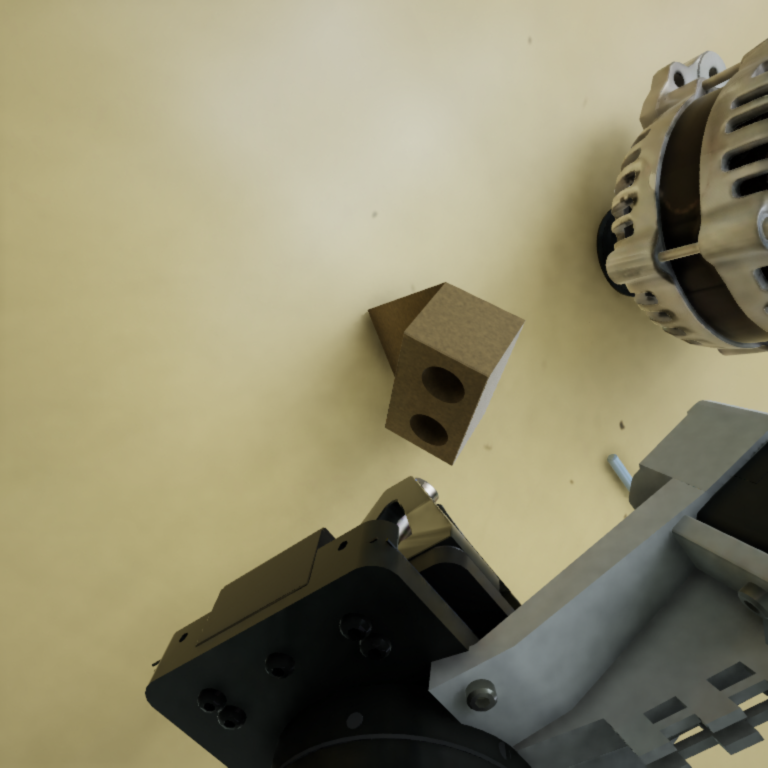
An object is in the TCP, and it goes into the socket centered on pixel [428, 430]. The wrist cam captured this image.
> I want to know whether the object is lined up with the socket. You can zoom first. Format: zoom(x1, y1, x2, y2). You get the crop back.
zoom(330, 390, 520, 580)
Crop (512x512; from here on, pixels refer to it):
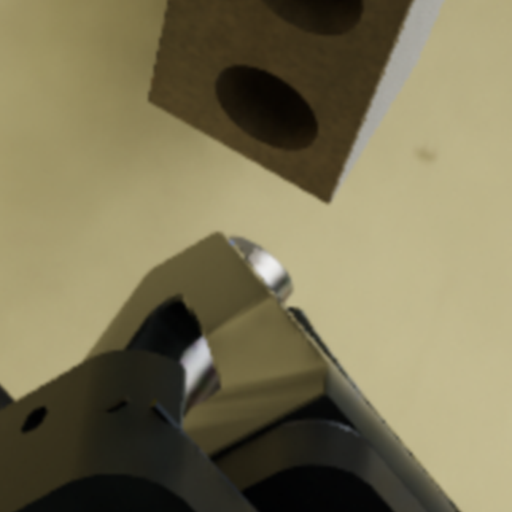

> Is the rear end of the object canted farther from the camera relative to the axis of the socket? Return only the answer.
yes

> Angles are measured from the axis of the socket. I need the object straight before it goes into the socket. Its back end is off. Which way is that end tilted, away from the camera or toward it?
Away from the camera.

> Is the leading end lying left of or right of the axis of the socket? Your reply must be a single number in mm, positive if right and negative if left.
11.4

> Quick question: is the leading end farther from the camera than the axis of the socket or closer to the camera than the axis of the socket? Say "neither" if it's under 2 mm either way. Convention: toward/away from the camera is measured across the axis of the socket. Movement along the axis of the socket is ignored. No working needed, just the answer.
farther

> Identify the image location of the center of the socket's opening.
x=265, y=108

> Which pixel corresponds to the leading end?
x=258, y=263

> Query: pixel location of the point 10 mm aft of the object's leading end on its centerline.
x=218, y=317

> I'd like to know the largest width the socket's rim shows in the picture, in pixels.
117

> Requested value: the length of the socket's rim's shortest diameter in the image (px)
64

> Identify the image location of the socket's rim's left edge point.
x=217, y=76

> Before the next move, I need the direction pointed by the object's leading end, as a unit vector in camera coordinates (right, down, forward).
[0.60, -0.67, 0.44]

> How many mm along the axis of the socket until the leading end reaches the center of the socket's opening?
19.2 mm

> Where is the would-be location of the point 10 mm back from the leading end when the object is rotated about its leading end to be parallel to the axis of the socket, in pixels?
x=224, y=317

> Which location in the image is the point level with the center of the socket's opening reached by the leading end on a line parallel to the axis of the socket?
x=319, y=167
